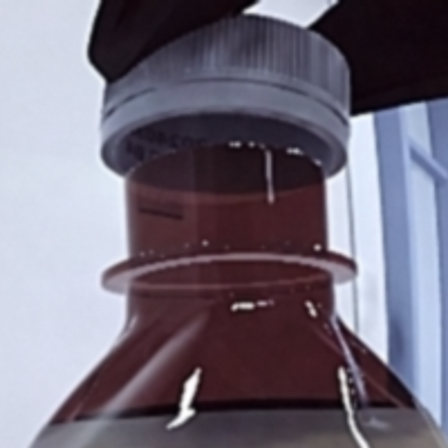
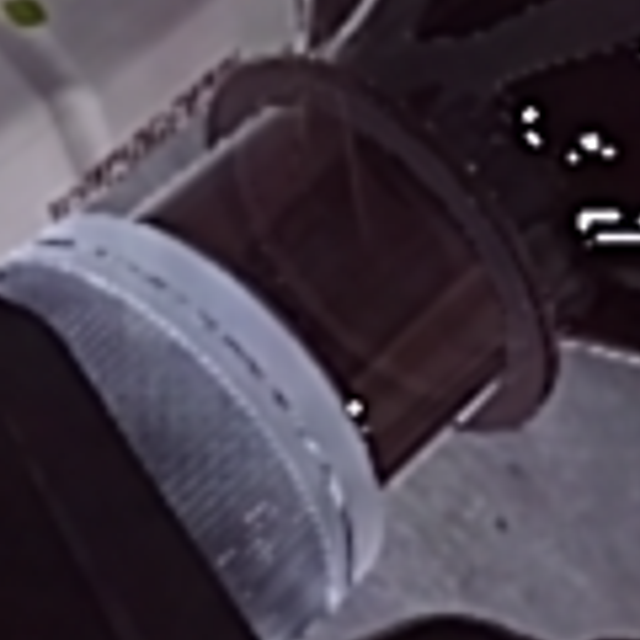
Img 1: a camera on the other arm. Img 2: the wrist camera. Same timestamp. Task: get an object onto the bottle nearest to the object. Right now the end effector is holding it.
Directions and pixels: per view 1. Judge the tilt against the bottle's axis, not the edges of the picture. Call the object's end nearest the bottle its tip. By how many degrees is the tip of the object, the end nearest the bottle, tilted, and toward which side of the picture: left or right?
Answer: 4.0° to the left
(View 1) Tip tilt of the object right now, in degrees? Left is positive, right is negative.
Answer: +4.0°
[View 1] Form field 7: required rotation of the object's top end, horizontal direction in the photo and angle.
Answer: Left, 4.0°
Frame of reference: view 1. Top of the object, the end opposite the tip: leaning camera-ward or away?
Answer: Away
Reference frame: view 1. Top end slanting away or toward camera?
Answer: away
